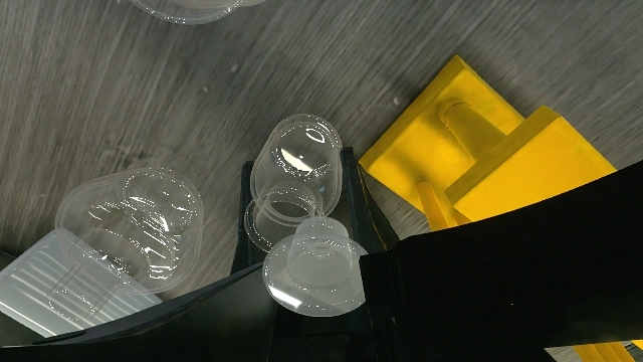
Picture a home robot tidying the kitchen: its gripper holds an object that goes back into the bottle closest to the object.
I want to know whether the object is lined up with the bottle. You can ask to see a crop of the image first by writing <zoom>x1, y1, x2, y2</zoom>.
<zoom>180, 90, 420, 330</zoom>
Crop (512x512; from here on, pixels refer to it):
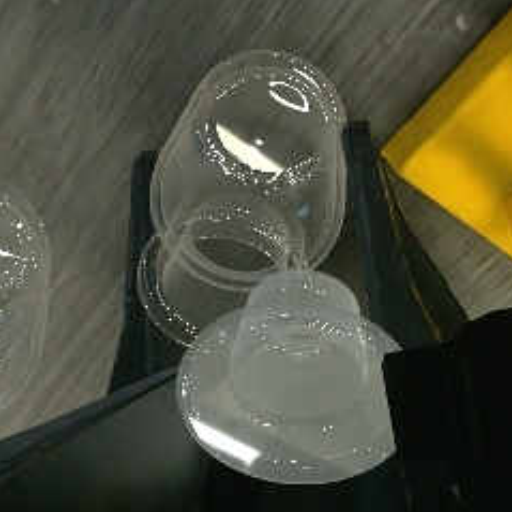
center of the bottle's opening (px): x=223, y=292
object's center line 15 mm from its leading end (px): x=298, y=374
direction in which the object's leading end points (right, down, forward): [0.05, -0.50, 0.86]
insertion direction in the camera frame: [0.07, -0.49, 0.87]
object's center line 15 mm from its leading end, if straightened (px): x=296, y=372
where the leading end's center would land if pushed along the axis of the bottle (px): x=303, y=309
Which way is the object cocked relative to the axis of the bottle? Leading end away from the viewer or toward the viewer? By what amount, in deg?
toward, 1°
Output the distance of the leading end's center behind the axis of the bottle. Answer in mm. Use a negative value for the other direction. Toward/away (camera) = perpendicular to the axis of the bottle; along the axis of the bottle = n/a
+0.6
